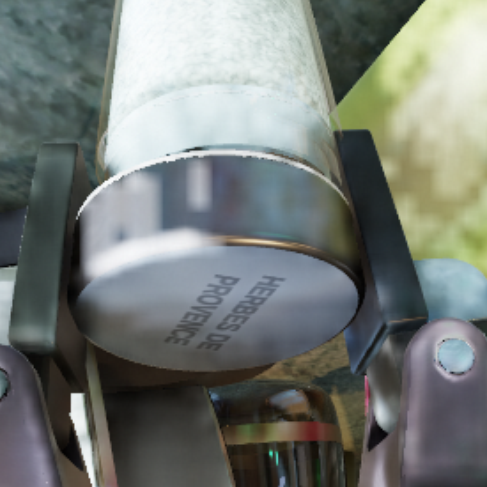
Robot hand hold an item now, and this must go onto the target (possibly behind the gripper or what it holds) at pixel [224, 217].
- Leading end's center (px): (213, 240)
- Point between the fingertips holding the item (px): (208, 163)
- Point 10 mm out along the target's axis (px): (227, 270)
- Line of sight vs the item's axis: 57°
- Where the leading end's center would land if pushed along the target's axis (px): (212, 218)

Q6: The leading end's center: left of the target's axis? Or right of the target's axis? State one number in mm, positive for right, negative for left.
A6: -2

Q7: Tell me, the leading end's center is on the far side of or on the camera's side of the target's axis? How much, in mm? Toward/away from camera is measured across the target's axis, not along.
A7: 0 mm

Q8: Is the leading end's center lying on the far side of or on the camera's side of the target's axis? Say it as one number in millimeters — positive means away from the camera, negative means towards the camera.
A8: 0

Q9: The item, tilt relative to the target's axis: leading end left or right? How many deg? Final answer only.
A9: 0°

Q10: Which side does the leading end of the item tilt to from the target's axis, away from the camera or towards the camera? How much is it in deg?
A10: Away, 4°

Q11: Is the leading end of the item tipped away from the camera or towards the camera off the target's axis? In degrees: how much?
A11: Away, 4°
